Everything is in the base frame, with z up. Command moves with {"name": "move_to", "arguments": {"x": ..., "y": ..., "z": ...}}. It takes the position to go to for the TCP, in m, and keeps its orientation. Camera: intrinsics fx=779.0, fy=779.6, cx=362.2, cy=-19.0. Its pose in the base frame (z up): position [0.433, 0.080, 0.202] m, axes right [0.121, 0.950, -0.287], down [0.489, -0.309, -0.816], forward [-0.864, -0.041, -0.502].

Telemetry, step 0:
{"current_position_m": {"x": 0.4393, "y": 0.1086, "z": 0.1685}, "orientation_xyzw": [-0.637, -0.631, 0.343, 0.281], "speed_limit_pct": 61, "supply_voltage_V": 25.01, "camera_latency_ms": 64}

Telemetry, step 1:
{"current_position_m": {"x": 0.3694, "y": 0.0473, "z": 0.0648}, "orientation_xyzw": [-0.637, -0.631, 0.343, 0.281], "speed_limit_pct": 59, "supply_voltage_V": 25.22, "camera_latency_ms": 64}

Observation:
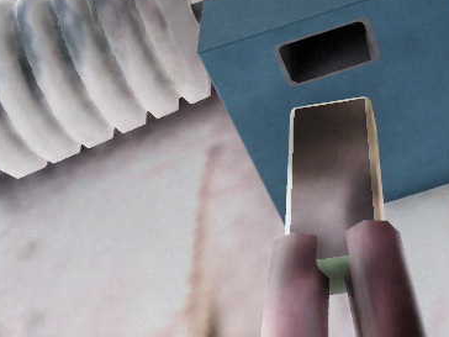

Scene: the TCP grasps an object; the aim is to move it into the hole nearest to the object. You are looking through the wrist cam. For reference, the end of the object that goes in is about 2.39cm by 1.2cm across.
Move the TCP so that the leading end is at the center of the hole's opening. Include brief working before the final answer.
Now at {"x": 0.3694, "y": 0.0473, "z": 0.0648}
Move by {"x": -0.0278, "y": 0.0018, "z": 0.0008}
x: 0.3694 - 0.0278 = 0.3416
y: 0.0473 + 0.0018 = 0.0491
z: 0.0648 + 0.0008 = 0.0656
=> {"name": "move_to", "arguments": {"x": 0.3416, "y": 0.0491, "z": 0.0656}}

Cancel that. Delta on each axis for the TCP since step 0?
{"x": -0.0699, "y": -0.0613, "z": -0.1037}
